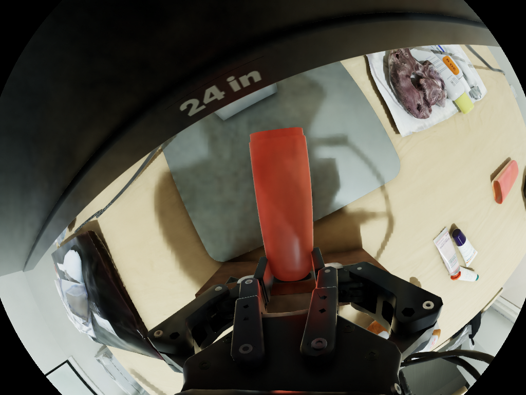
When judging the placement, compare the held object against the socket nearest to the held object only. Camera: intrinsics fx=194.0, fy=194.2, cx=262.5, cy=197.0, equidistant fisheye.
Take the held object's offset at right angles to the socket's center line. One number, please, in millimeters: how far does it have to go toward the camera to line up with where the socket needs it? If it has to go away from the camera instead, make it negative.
-8.5 mm
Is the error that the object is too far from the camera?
No
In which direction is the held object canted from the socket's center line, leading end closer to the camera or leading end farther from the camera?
farther
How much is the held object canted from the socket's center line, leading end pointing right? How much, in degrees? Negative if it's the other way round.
-1
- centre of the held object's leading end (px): (291, 279)
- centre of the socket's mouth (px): (291, 277)
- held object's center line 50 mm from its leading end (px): (286, 222)
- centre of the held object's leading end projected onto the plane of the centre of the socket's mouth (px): (292, 281)
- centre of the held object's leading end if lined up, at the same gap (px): (291, 275)
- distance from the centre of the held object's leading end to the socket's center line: 8.5 mm
